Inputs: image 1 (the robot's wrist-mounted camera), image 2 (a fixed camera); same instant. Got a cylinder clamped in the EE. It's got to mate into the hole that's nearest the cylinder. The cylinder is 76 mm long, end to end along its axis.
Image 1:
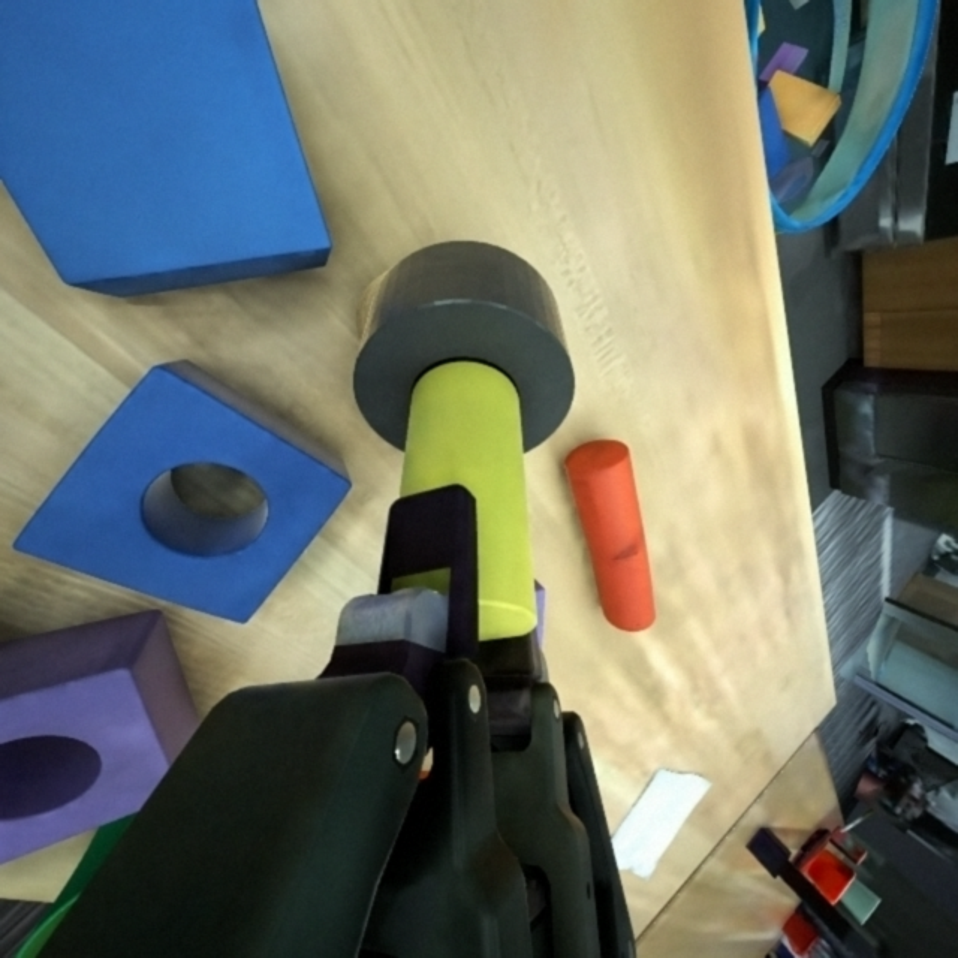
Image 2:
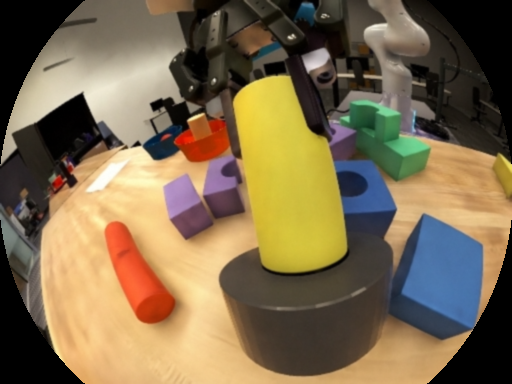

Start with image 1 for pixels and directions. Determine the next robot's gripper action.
It's lined up and straight, so guide it straight in.
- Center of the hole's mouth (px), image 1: (465, 403)
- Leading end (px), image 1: (465, 404)
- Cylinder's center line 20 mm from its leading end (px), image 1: (465, 448)
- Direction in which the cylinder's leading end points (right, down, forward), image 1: [-0.01, -0.83, 0.55]
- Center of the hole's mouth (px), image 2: (304, 255)
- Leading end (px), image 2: (304, 255)
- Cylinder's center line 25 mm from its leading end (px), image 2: (294, 200)
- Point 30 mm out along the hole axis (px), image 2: (293, 189)
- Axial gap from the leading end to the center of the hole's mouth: 0.3 mm
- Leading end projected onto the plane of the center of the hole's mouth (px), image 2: (304, 255)
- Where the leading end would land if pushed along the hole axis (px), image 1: (465, 403)
